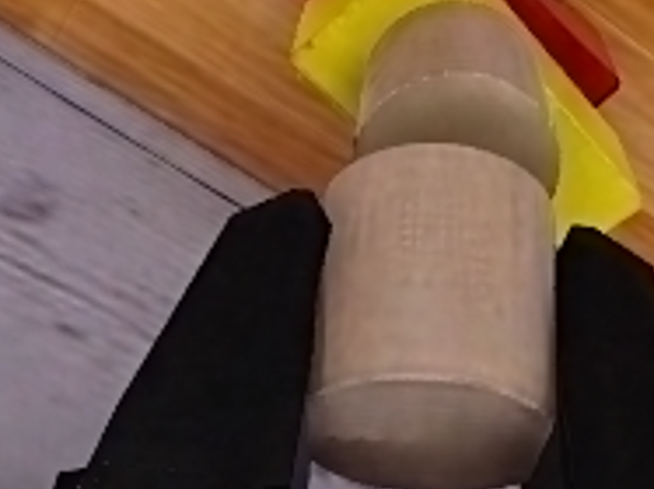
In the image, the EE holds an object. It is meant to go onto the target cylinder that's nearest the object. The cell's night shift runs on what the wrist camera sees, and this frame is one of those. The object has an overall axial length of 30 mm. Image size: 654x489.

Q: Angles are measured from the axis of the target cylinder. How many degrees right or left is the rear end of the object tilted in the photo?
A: 3° left.

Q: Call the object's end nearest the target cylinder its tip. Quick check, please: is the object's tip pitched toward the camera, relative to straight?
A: Yes

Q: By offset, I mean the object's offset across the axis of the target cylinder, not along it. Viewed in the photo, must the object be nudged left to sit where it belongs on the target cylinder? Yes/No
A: No

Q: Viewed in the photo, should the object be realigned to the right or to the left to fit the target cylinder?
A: Right

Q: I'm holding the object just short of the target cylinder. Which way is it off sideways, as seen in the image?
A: Left.
